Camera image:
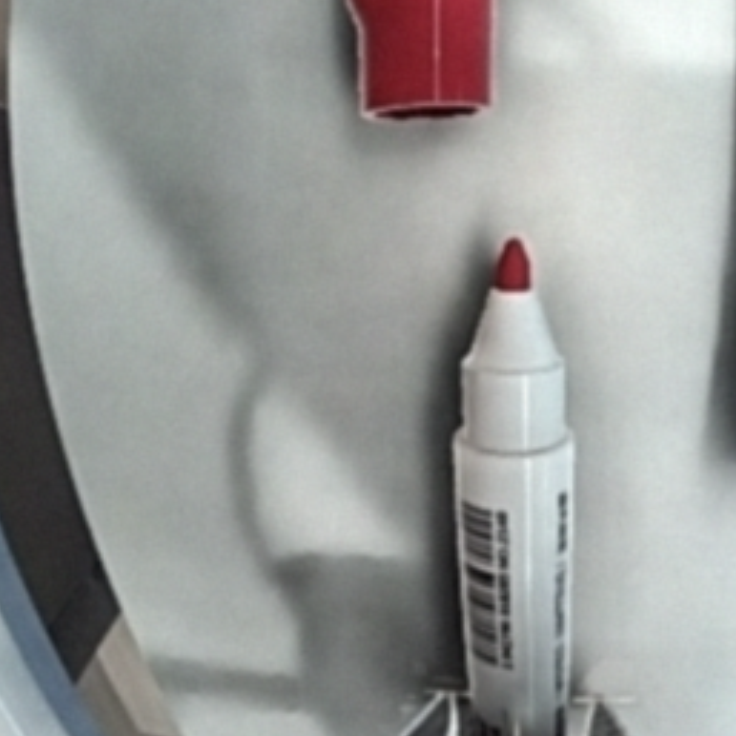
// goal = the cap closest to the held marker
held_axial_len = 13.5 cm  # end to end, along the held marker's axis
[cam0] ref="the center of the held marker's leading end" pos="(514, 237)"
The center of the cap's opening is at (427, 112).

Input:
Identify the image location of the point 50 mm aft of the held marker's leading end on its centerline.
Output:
(516, 612)
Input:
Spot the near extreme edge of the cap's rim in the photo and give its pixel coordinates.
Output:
(423, 105)
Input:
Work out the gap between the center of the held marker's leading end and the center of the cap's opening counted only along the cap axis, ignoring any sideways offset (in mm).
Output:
15 mm
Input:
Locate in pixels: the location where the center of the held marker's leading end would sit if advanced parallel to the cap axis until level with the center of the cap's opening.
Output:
(513, 106)
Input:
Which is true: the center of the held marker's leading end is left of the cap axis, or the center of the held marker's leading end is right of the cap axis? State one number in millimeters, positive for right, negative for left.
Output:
+10
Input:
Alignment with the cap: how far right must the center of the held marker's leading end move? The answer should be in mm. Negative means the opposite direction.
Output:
-10
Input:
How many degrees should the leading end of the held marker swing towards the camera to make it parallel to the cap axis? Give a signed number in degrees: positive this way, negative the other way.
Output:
+2
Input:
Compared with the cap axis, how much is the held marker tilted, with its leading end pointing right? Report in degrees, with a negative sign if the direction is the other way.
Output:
+2
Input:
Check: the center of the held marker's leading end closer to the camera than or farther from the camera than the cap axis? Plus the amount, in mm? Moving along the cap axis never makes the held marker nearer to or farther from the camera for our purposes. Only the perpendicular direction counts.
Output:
Unclear from this view: somewhere between 6 mm closer and 5 mm farther. A closer look or another angle would help.
